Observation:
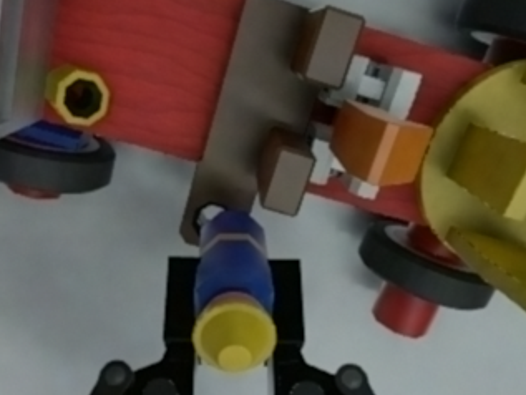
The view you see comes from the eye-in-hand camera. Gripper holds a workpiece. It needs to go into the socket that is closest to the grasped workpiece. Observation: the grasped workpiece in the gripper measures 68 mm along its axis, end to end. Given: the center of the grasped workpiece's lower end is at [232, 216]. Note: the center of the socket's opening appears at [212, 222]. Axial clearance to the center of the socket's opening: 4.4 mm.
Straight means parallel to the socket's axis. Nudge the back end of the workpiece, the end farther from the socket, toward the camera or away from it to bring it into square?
Toward the camera
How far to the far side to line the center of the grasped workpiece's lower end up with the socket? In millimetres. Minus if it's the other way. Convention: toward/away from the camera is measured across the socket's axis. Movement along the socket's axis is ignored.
4
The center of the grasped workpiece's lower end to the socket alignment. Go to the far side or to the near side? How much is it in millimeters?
Far side, 4 mm
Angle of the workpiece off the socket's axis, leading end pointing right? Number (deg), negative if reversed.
-1
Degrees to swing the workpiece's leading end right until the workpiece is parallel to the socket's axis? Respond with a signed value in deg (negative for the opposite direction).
1
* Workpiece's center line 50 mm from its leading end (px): [233, 307]
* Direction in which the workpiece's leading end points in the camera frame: [-0.01, -0.44, 0.90]
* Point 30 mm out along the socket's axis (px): [207, 261]
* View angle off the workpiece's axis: 22°
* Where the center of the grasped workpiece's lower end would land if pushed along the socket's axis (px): [232, 212]
